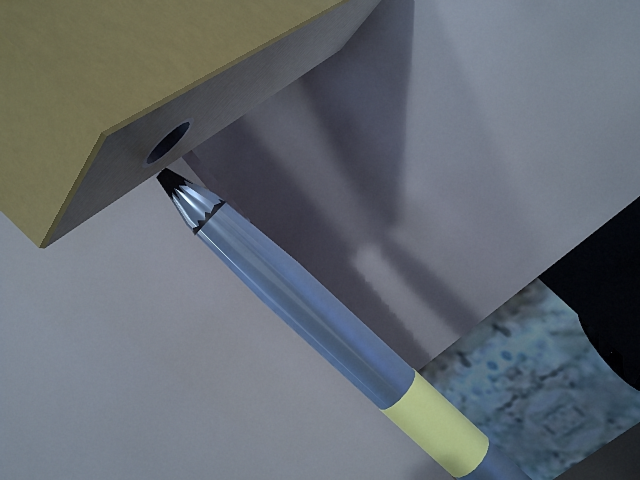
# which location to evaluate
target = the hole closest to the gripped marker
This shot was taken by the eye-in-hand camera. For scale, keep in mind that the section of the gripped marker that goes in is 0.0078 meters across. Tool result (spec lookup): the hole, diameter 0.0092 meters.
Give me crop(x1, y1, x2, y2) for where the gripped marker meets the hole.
crop(60, 80, 330, 350)
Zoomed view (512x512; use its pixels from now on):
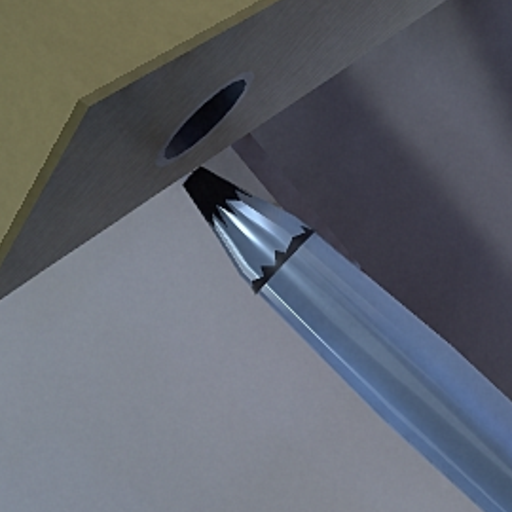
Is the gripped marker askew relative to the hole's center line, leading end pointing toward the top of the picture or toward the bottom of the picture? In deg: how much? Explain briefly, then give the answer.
Leading end at (191, 175)
30 mm back along its center line: (459, 420)
If it were straight, that would be at (451, 433)
The difference has a component of 14.5 px toward the top of the picture
At about 11.99 px/mm, that's 14.5 / 11.99 = 1.2 mm
Its rear end leans asin(1.2 / 30) = 2° that way, so its leading end points toward the bottom of the picture
So: Down, 2°
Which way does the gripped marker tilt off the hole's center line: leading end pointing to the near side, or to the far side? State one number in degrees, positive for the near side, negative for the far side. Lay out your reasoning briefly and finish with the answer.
If it were straight, the gripped marker would be seen about 79° from end-on
It's seen about 83° from end-on
Its rear end leans 83 - 79 = 4° to the far side, so its leading end points to the near side
So: 4
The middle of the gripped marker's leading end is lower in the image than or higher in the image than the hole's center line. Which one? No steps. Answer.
Lower
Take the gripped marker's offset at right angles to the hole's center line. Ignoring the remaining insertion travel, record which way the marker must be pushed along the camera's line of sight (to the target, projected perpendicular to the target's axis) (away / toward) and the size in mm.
Away, 2.2 mm
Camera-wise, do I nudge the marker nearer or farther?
farther
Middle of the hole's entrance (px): (205, 119)
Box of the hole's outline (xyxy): [163, 79, 246, 158]
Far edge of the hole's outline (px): (212, 128)
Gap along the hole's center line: 3.0 mm
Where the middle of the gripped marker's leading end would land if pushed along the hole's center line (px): (165, 149)
